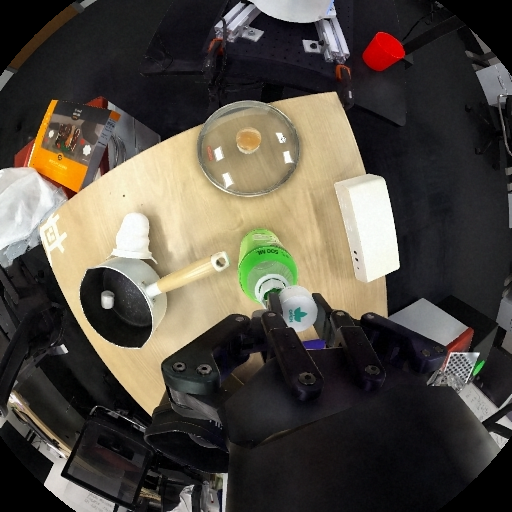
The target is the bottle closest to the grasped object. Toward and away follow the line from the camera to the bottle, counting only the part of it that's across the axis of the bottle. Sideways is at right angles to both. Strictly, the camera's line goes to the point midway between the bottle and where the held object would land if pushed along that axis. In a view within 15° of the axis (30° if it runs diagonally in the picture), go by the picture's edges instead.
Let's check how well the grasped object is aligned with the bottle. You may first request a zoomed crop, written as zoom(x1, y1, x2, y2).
zoom(230, 240, 340, 350)
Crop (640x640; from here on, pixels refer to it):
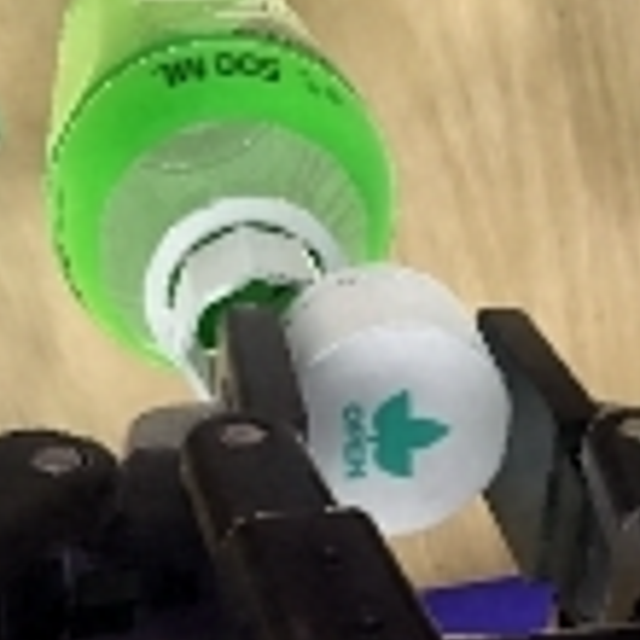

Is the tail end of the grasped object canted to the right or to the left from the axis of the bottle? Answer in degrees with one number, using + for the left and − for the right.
2

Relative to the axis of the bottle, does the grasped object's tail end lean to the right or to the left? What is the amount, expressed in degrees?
2° left

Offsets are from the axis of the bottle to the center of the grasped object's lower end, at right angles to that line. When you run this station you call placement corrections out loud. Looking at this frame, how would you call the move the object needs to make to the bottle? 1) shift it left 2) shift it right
1
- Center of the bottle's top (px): [262, 348]
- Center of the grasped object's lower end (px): [371, 365]
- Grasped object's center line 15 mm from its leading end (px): [388, 415]
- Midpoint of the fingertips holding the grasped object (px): [369, 372]
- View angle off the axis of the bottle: 27°
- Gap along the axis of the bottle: 9.2 mm
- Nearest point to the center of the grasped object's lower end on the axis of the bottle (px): [270, 378]
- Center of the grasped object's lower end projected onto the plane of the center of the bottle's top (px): [358, 336]
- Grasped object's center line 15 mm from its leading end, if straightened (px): [394, 418]
